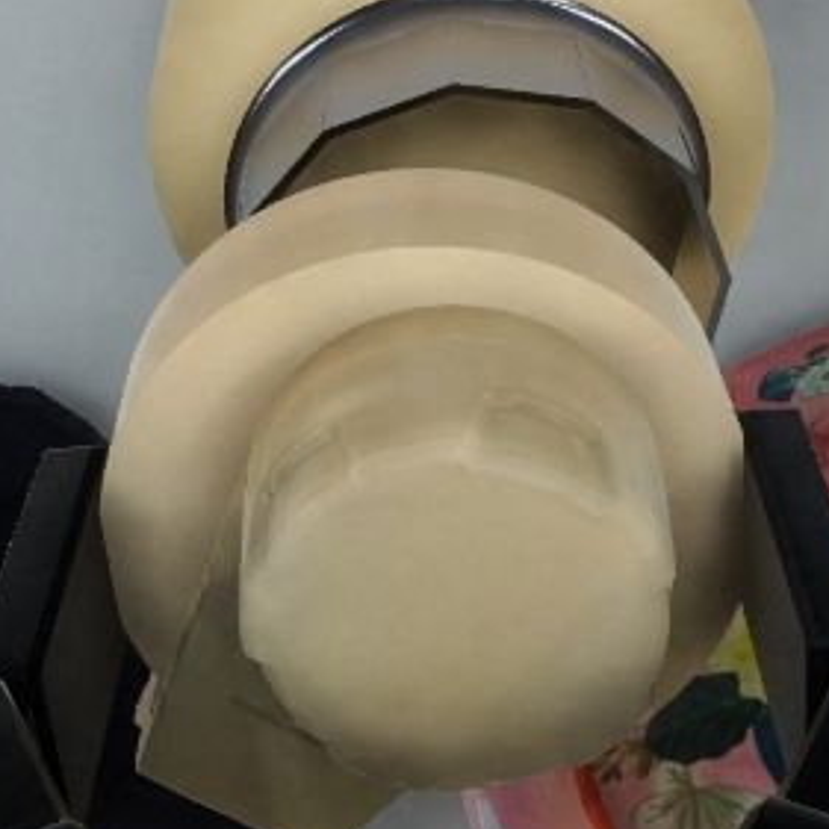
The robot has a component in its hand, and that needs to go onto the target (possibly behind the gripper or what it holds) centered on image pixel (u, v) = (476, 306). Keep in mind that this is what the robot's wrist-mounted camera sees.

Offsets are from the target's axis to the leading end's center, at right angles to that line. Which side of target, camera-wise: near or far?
Far.
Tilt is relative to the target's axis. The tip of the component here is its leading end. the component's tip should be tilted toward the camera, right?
yes
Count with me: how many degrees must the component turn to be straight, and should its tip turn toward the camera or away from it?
6 degrees, toward the camera.
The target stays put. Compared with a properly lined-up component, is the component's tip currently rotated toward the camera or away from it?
The tip is rotated 6° away from the camera.
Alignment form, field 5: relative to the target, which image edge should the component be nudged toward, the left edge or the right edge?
Right edge
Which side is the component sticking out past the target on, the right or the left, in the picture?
left
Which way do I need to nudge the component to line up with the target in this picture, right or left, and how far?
Right, 8.3 mm
